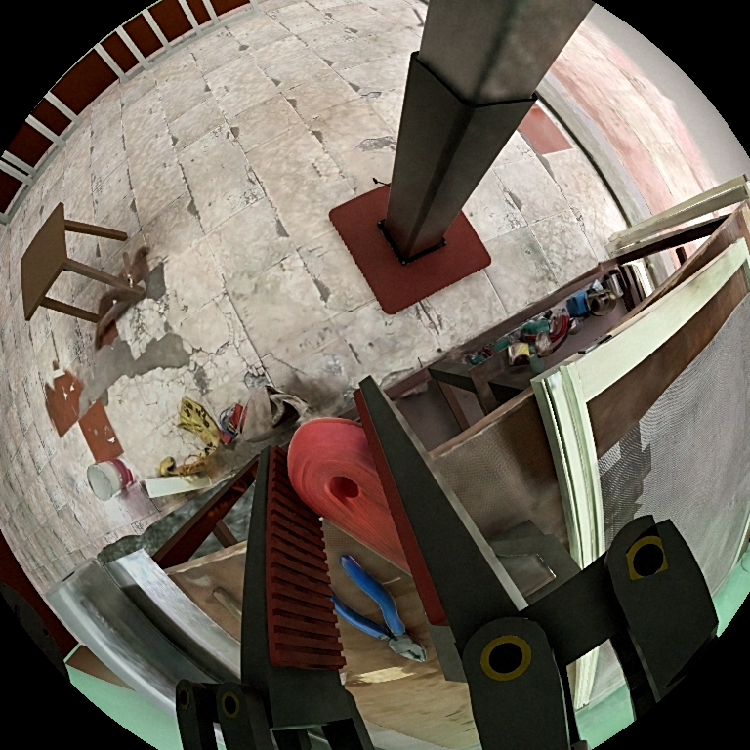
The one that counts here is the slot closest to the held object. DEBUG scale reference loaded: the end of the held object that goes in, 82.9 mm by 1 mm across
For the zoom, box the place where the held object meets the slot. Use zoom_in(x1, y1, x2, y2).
zoom_in(180, 250, 590, 660)
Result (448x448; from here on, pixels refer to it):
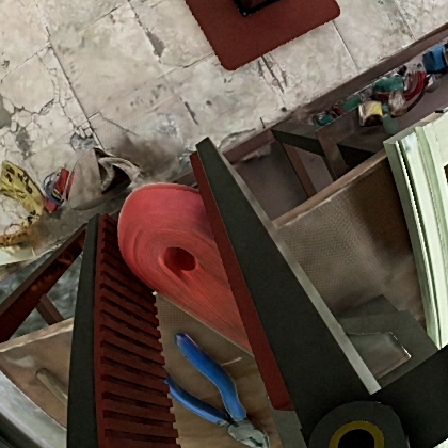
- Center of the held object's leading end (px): (357, 389)
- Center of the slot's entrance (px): (357, 390)
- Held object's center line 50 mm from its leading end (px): (336, 374)
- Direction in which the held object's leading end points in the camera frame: [0.57, 0.74, 0.36]

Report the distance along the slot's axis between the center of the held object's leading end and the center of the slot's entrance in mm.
Unclear at this size: about 0 to 22 mm. A closer look would settle it.
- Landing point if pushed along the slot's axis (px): (359, 391)
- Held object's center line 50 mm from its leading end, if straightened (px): (345, 369)

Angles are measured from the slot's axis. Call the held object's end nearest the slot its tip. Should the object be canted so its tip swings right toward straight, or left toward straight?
Left

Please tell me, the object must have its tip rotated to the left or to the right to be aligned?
To the left.

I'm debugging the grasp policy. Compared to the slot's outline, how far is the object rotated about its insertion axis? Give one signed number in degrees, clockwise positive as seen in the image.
2°

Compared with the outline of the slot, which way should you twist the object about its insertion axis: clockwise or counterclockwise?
Twist it counterclockwise.

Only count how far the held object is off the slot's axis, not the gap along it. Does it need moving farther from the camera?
Yes.
